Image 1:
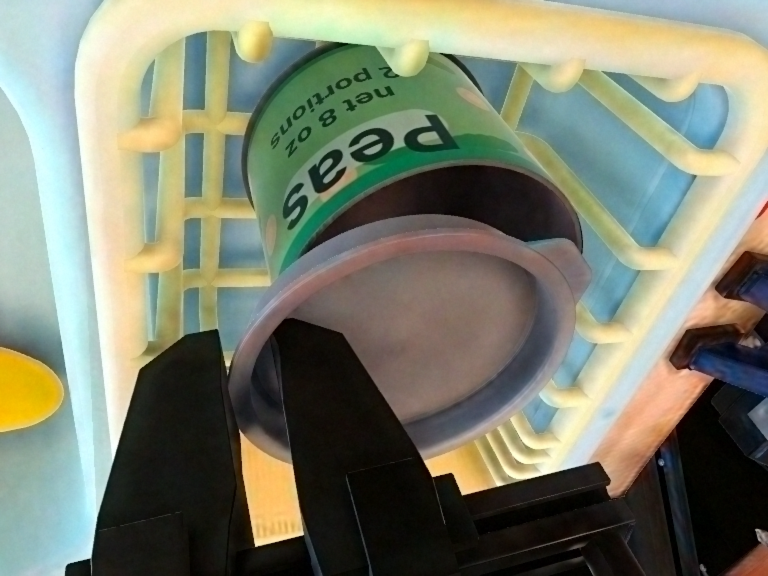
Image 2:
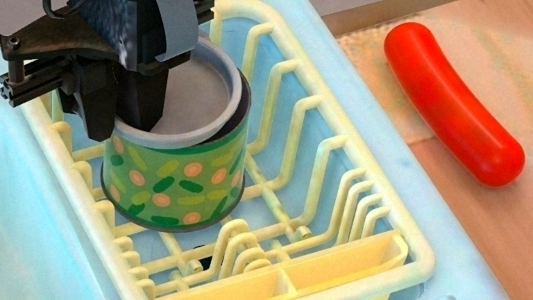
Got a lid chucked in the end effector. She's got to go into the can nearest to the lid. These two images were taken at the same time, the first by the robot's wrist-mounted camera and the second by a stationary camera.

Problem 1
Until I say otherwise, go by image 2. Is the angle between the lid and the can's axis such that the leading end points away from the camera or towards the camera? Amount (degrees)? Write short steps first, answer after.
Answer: If it were straight, the lid would be seen about 45° from end-on
It's seen about 43° from end-on
Its back end leans 45 - 43 = 2° towards the camera, so its leading end points away from the camera
Answer: 2° away
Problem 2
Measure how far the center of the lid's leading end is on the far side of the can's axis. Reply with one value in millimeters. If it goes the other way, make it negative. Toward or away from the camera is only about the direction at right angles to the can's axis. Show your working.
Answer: Image 2: leading end at (164, 99), can at (179, 95)
Image 1: leading end at (395, 333), can at (436, 297)
Let g be the gap along the axis, d the offset away from image 2's camera, and s the offset to the right in image 2
s ≈ -6.3 mm
In image 2 it looks -2.3 mm out along the axis: 0.7 g + 0.71 d = -2.3
In image 1 it looks 3.0 mm out along the axis: 0.74 g - 0.34 d + 0.58 s = 3.0
Solving: g = 5.2 mm, d = -8.3 mm
Answer: -8.3
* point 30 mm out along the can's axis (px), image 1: (493, 415)
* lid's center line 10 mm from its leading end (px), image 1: (409, 372)
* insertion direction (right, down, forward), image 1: [-0.27, -0.66, 0.71]
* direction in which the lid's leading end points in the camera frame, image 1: [-0.25, -0.68, 0.69]
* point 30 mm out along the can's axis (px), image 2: (183, 45)
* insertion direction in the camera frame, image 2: [-0.09, 0.68, 0.73]
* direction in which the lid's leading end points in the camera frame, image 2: [-0.09, 0.66, 0.74]
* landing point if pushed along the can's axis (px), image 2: (163, 107)
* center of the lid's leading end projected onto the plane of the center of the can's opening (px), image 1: (388, 315)
